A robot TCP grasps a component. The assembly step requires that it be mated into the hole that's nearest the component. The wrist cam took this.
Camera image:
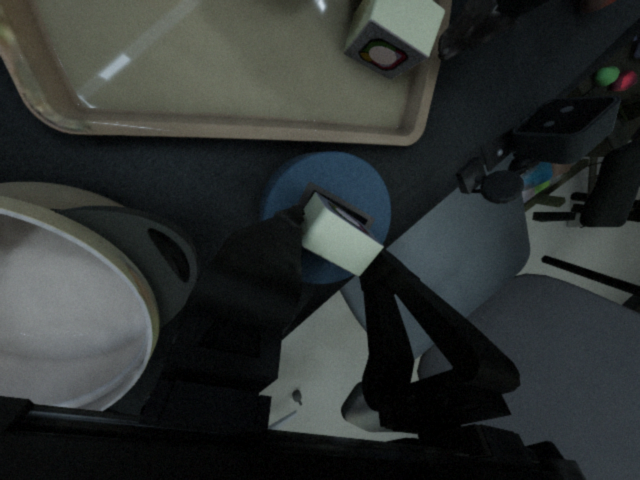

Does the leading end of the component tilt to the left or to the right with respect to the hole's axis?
Right

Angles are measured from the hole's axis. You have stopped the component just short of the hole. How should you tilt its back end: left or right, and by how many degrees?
Right, 9°

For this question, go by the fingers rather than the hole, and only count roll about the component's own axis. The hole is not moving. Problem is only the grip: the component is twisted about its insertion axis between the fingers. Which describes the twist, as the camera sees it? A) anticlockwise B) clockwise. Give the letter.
B

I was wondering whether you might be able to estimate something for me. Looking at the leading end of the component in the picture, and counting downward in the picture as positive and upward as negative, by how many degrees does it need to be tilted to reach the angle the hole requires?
+3°

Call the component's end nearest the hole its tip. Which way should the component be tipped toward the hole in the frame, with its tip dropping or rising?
dropping

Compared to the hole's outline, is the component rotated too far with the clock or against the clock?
with

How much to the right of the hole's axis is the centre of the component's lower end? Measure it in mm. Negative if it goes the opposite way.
-3.3

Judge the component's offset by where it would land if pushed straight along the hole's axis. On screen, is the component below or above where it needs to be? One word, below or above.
above

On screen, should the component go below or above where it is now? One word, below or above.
below
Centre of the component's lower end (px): (329, 222)
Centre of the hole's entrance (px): (332, 224)
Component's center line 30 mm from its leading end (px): (341, 242)
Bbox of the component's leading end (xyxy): [295, 191, 362, 249]
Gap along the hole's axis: 3.8 mm
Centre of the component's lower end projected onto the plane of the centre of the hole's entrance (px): (327, 220)
